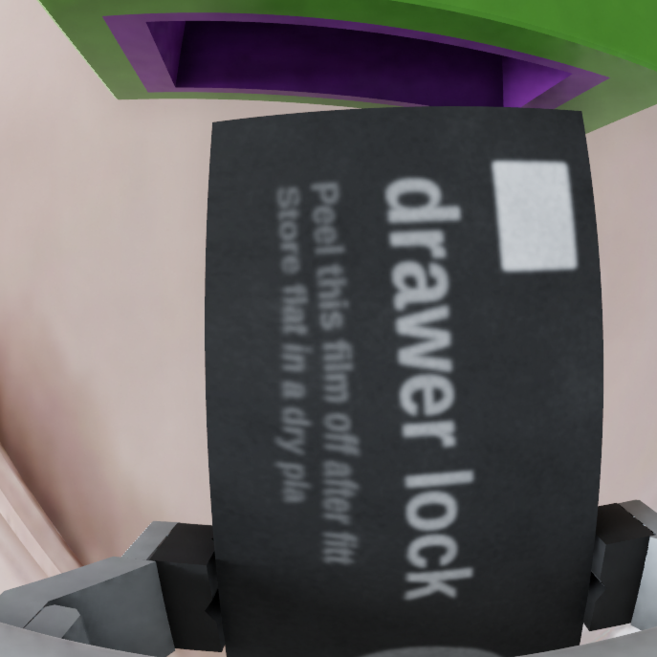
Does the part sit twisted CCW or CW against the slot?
It sits twisted 10° CCW.
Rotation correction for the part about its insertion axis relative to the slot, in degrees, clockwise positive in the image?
+10
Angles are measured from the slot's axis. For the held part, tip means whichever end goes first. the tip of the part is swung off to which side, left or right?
left
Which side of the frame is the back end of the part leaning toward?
Right
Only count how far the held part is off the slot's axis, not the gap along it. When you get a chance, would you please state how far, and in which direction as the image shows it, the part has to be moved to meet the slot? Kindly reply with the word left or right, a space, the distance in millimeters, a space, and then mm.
left 6.4 mm
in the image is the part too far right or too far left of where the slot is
too far right
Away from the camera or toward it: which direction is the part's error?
Away from the camera.
